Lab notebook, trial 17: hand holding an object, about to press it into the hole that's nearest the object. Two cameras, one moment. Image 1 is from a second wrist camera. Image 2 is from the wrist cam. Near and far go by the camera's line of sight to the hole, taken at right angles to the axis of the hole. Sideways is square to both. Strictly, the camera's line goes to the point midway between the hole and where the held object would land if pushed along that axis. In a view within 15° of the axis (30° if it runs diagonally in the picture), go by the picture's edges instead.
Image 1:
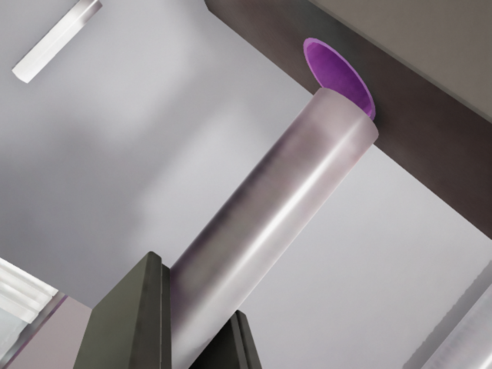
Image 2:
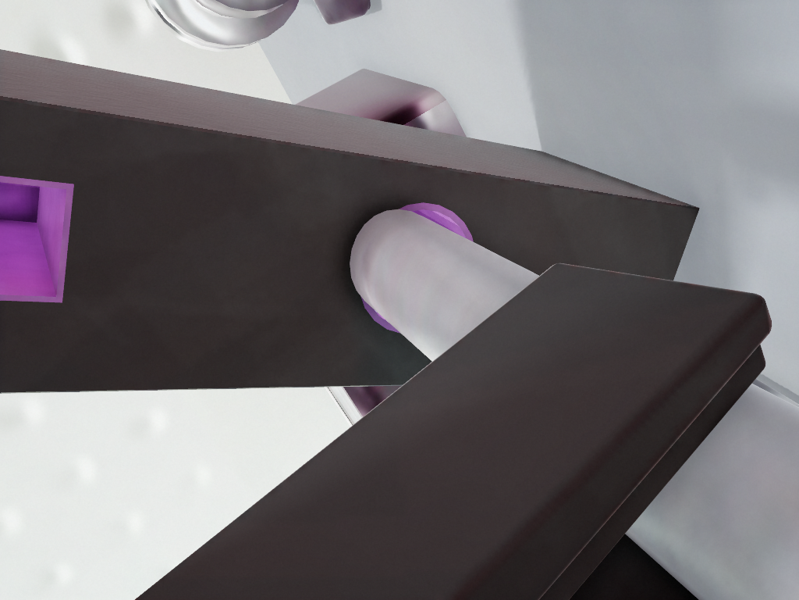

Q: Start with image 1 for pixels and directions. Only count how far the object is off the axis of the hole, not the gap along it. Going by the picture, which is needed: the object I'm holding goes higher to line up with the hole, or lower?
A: higher
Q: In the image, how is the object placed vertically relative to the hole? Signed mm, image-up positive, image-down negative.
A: -8.0 mm
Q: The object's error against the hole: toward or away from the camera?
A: Toward
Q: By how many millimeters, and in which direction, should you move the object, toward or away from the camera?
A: 1.2 mm away from the camera
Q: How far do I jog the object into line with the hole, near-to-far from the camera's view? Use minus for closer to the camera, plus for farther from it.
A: +1.2 mm
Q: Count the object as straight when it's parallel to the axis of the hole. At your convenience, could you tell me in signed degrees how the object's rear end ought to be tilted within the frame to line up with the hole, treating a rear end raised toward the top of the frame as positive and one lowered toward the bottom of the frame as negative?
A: +9°
